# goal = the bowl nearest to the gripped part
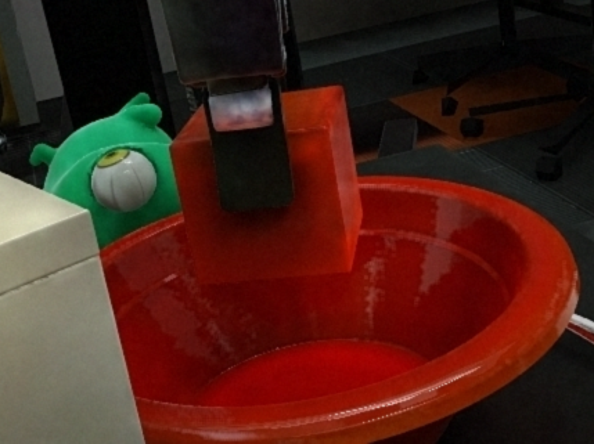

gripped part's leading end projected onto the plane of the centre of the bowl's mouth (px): [288, 273]
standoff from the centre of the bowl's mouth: 8 mm

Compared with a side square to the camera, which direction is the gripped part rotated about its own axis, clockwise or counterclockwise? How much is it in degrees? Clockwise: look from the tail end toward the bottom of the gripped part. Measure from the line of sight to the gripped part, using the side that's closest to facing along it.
clockwise, 13°

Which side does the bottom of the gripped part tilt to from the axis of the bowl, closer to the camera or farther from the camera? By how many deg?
closer, 1°
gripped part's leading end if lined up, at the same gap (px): [284, 252]
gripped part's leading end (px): [284, 250]
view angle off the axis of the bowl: 65°

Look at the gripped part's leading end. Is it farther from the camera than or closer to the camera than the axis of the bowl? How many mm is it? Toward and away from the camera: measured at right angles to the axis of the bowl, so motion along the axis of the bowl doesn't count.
farther, 2 mm

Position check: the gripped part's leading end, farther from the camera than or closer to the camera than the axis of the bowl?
farther

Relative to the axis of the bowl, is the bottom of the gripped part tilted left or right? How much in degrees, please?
0°

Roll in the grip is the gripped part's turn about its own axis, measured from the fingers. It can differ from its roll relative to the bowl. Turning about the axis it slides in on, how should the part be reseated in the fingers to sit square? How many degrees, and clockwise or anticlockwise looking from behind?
8 degrees anticlockwise
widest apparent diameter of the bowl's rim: 465 px
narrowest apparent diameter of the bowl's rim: 202 px
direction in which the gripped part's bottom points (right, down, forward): [0.18, 0.93, 0.31]
